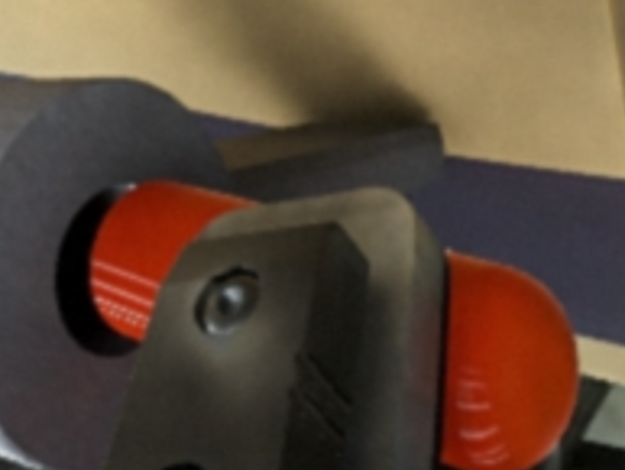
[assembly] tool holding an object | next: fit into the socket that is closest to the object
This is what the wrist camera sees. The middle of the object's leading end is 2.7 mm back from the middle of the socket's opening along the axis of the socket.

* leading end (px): [148, 256]
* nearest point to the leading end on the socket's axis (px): [136, 272]

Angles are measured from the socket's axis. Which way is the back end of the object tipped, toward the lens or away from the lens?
Toward the lens
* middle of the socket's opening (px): [119, 269]
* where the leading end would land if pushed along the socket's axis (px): [132, 254]

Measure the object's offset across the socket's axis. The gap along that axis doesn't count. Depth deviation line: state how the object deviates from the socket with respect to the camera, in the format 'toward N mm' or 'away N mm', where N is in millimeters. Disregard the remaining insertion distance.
away 1.6 mm

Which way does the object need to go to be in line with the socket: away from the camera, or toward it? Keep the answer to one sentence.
It needs to go toward the camera.

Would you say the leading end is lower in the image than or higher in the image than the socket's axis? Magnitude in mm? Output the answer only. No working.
higher, 1.8 mm

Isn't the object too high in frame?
Yes
